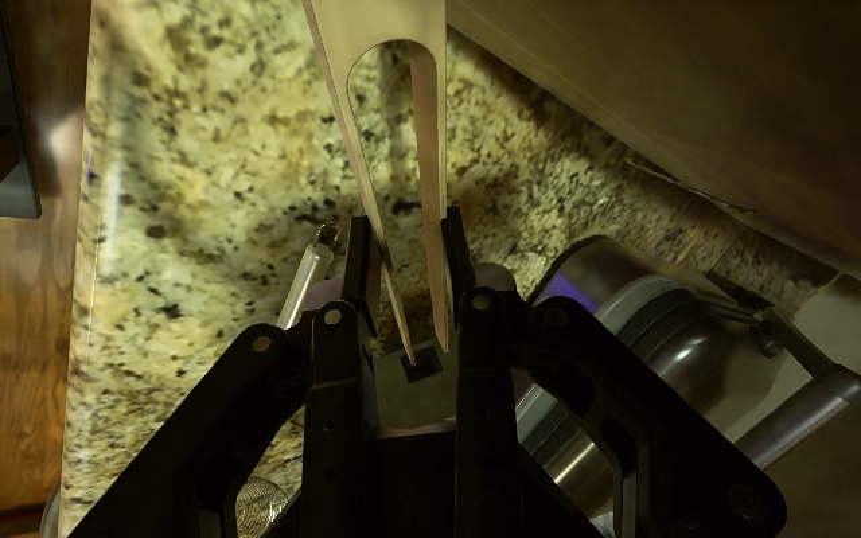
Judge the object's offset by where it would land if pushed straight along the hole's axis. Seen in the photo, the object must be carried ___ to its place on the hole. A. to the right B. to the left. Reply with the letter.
B
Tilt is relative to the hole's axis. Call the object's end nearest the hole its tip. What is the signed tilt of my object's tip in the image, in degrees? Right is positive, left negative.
5°
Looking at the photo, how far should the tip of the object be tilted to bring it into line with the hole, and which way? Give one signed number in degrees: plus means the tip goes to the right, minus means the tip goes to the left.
-5°
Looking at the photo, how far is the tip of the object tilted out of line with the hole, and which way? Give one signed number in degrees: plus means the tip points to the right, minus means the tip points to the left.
5°
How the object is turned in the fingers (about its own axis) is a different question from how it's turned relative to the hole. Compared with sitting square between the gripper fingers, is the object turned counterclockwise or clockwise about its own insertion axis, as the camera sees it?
Counterclockwise
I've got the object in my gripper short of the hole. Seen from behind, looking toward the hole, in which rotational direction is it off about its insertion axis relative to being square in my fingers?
Counter-clockwise
